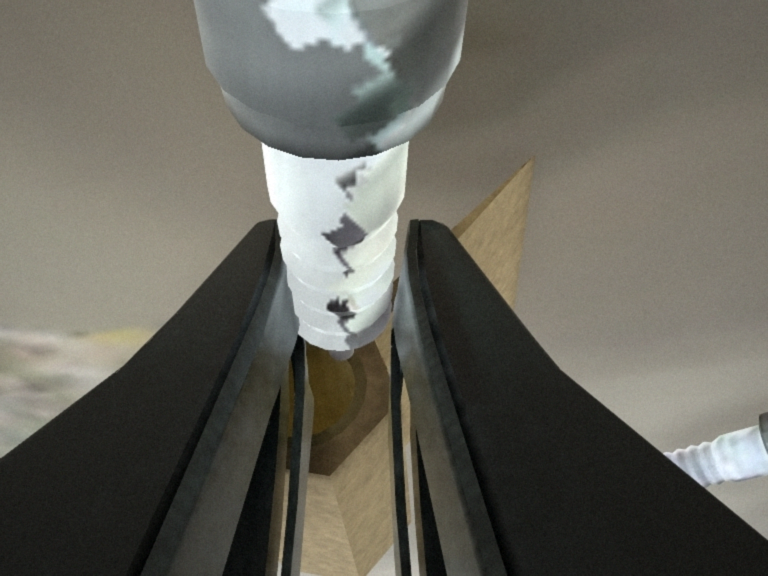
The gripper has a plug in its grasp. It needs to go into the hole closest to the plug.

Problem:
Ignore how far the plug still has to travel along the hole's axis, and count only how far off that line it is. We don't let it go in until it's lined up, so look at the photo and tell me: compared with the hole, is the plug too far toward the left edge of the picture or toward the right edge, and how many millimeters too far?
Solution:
Toward the right edge, 5.9 mm
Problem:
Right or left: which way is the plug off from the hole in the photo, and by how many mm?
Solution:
Right, 5.9 mm
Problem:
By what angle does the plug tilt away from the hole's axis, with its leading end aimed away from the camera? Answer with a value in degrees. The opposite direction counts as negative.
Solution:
+2
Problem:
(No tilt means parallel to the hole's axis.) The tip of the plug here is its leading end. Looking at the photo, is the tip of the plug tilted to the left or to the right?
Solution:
To the left.
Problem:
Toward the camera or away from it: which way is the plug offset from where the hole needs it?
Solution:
Toward
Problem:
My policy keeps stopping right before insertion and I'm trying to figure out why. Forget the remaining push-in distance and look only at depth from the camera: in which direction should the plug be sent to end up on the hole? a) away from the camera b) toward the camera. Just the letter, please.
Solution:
a
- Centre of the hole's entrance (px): [300, 386]
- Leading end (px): [341, 349]
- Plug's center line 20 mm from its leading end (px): [338, 242]
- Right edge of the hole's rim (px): [353, 373]
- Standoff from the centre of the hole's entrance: 10.9 mm
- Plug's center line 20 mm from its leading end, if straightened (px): [320, 240]
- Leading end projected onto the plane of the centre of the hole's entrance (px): [349, 393]
